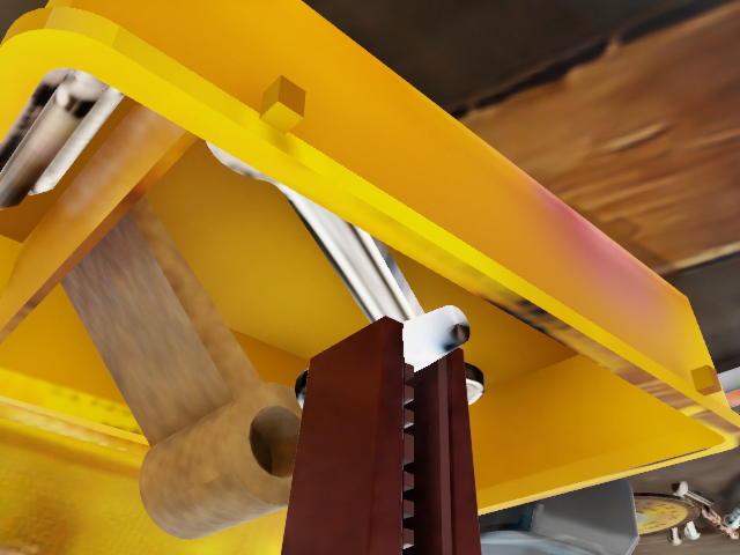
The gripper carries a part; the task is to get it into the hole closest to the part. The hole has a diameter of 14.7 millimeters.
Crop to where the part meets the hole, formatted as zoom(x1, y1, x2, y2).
zoom(180, 250, 470, 540)
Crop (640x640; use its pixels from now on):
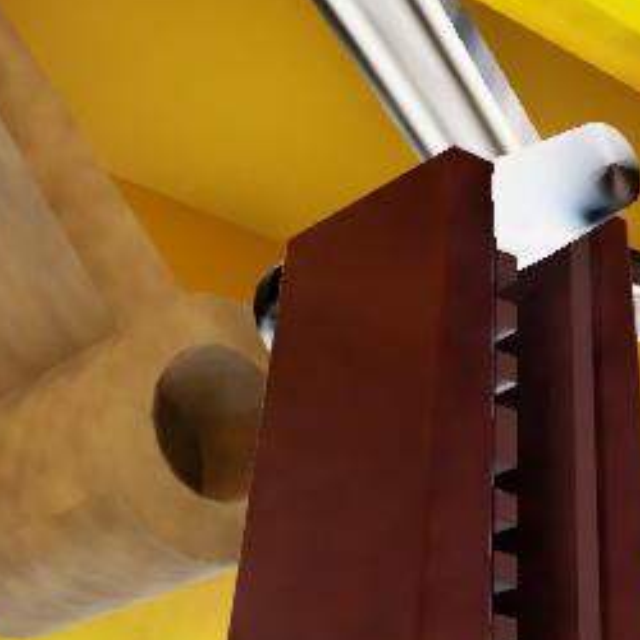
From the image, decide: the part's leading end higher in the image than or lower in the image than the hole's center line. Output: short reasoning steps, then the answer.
Leading end at (298, 315), hole at (220, 421)
Gap along the axis ≈ 11.8 mm
Pushed straight in, it lands at (221, 354)
Its miss has a component of 60.1 px up in the image
Scale that way ≈ 10.89 px/mm
Offset = 60.1 / 10.89 = 5.5 mm
=> Higher
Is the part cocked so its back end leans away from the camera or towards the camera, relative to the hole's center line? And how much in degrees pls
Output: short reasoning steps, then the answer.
Leading end at (298, 315)
30 mm back along its center line: (528, 203)
If it were straight, that would be at (540, 191)
The difference has a component of 15.7 px towards the camera
At about 7.9 px/mm, that's 15.7 / 7.9 = 2.0 mm
Its back end leans asin(2.0 / 30) = 4° that way, so its leading end points away from the camera
=> 4° towards
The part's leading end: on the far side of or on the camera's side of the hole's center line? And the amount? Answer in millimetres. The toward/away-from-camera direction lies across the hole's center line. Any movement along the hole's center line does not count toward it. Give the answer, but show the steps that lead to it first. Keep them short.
Leading end at (298, 315), hole at (220, 421)
Gap along the axis ≈ 11.8 mm
Pushed straight in, it lands at (221, 354)
Its miss has a component of 27.9 px away from the camera
Scale that way ≈ 8.52 px/mm
Offset = 27.9 / 8.52 = 3.3 mm
=> 3.3 mm to the far side
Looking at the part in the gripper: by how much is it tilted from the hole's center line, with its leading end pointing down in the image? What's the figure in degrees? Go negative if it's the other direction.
-1
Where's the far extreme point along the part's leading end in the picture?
(336, 297)
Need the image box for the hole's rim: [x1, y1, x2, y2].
[151, 342, 285, 504]
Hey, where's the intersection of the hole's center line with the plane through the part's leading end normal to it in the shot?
(300, 384)
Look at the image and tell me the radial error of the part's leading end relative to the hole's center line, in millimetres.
6.4
